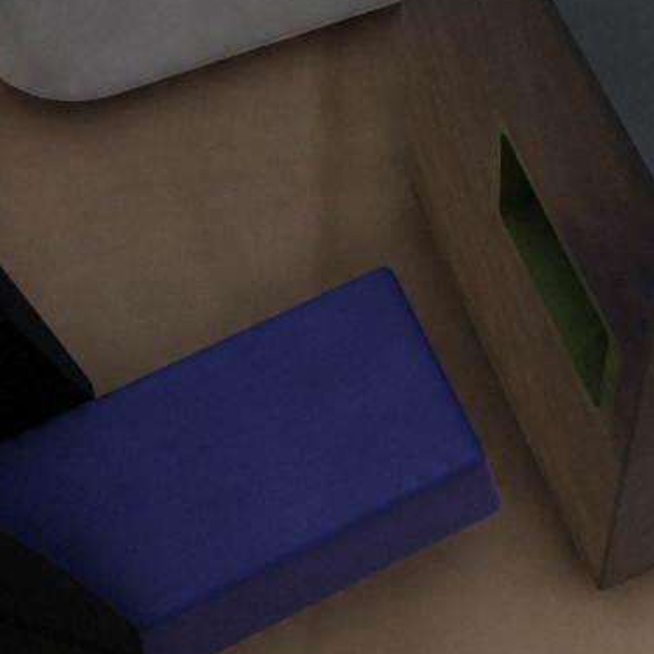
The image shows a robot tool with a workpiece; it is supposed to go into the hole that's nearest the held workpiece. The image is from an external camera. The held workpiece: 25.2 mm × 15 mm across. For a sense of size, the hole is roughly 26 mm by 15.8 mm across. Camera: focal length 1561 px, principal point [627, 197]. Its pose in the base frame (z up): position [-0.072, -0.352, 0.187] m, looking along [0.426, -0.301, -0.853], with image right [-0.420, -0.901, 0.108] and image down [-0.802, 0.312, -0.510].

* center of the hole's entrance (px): [549, 270]
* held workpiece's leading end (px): [447, 384]
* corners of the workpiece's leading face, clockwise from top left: [387, 257], [487, 454], [507, 511], [413, 324]
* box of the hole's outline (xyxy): [498, 127, 609, 412]
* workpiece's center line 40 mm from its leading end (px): [81, 561]
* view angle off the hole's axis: 76 deg
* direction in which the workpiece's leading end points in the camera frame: [0.89, -0.42, 0.20]
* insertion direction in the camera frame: [0.90, -0.31, 0.30]
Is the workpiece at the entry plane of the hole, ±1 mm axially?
no
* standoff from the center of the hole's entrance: 12.2 mm
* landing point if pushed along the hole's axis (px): [554, 345]
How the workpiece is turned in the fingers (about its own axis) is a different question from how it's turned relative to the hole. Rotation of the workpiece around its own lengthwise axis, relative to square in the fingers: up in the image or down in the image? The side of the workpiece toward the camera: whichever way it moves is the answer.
down
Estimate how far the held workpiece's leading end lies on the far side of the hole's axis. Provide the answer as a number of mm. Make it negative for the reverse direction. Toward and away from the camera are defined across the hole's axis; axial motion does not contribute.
9.5
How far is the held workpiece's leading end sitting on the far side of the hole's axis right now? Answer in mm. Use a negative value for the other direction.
9.5
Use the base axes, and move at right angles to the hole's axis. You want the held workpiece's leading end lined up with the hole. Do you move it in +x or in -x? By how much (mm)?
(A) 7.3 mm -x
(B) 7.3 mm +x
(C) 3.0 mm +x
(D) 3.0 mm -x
C
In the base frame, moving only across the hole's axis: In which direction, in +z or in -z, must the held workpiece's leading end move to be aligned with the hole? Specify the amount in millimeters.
+z, 11.7 mm
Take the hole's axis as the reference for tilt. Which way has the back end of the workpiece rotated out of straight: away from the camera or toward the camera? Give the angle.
Away from the camera, 6°
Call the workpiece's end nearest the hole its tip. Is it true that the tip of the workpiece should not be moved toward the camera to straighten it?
Yes
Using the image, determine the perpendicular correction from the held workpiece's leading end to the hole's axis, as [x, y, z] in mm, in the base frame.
[3.0, 0.0, 11.7]
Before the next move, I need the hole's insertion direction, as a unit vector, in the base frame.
[0.00, -1.00, 0.00]
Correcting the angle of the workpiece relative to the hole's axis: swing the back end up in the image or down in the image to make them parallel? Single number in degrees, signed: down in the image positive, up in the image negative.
-6
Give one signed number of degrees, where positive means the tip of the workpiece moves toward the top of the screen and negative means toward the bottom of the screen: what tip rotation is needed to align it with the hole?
-6
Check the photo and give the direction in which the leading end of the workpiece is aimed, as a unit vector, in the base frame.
[0.05, -0.99, 0.14]
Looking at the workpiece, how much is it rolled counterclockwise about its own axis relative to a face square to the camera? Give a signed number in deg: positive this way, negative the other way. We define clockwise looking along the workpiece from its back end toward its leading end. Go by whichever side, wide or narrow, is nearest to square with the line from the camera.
27
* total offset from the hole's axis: 12.1 mm
